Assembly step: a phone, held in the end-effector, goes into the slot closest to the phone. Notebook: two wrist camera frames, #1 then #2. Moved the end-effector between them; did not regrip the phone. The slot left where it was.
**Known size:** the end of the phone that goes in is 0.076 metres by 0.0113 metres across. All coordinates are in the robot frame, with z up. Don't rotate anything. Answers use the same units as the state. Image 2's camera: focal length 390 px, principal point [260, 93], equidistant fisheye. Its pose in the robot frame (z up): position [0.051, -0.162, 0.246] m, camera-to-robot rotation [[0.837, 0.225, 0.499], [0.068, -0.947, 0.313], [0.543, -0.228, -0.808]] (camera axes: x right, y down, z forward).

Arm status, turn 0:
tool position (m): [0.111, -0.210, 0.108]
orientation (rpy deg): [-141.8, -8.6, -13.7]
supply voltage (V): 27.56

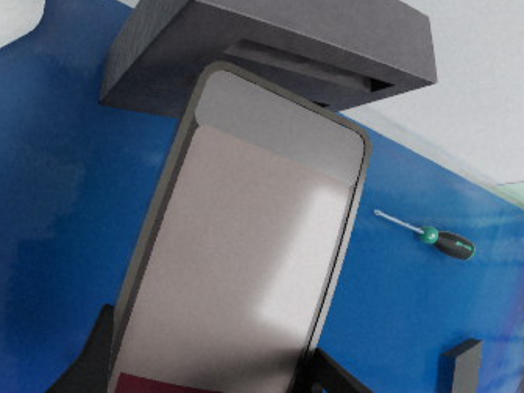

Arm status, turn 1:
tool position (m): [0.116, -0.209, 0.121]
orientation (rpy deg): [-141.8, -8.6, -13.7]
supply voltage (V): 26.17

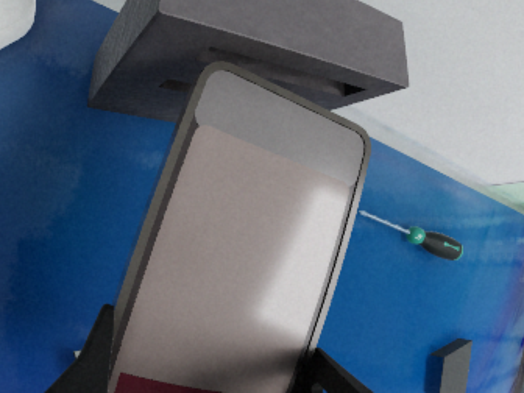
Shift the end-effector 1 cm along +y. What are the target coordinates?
[0.116, -0.199, 0.121]

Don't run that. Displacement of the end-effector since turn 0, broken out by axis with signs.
[0.005, 0.001, 0.013]
